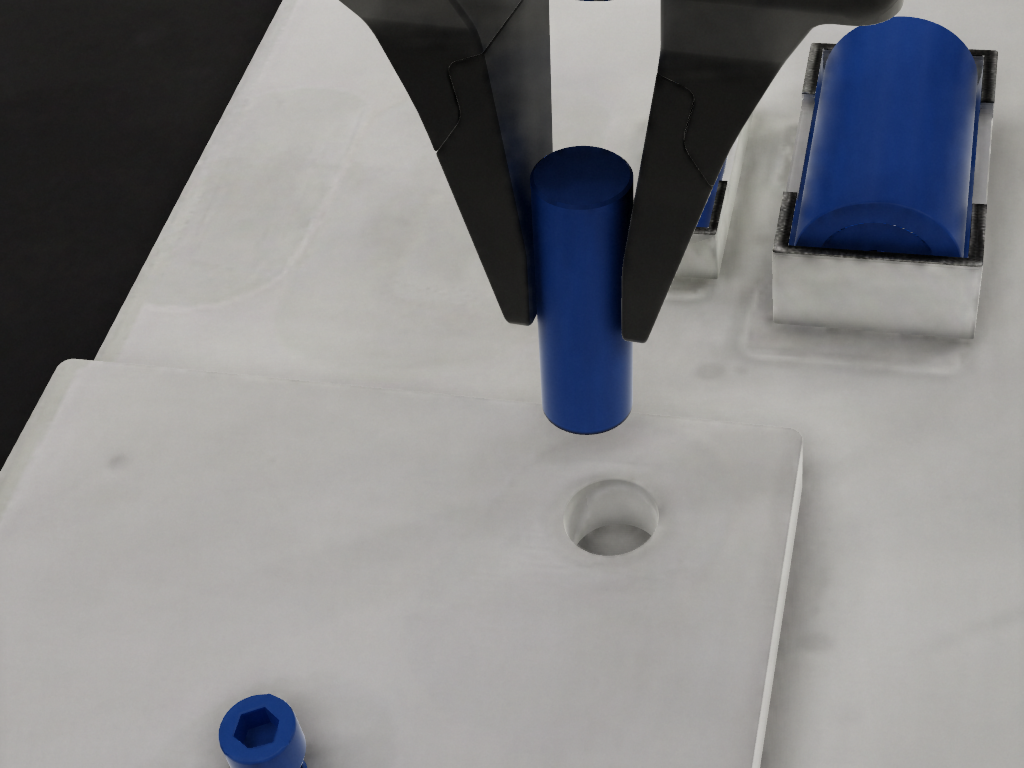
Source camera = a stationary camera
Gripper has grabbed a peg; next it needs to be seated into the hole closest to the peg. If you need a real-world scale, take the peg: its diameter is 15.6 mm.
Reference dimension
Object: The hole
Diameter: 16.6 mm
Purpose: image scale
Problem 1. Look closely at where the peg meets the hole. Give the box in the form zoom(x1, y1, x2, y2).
zoom(290, 140, 810, 660)
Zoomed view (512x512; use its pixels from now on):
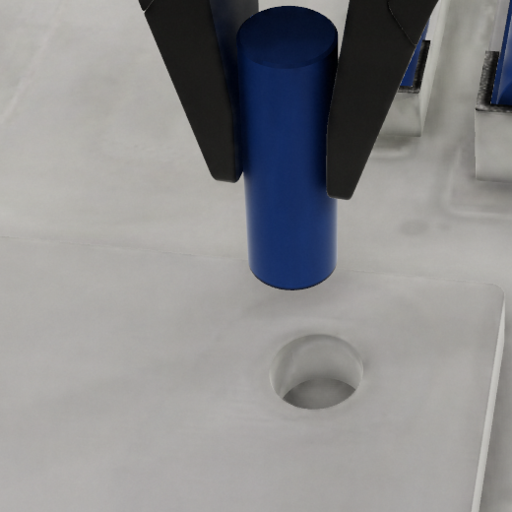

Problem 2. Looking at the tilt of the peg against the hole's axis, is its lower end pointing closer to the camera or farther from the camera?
Closer

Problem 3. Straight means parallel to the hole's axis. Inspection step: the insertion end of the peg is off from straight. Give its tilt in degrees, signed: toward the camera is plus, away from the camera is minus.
3°

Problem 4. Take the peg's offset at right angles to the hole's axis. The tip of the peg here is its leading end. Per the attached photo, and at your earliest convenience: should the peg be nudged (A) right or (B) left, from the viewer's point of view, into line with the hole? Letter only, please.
A

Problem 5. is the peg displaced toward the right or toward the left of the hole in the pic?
toward the left

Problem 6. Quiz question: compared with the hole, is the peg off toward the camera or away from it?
Away from it

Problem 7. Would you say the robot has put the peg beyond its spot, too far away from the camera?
Yes
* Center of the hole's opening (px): [315, 370]
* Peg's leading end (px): [292, 260]
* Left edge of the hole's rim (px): [269, 376]
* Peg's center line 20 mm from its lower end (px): [290, 174]
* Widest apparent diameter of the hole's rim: 93 px
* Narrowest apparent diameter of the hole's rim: 74 px
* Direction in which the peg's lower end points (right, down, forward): [0.05, 0.71, 0.70]
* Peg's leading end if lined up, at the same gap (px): [306, 295]
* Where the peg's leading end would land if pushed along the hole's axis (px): [303, 335]
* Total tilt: 6 degrees
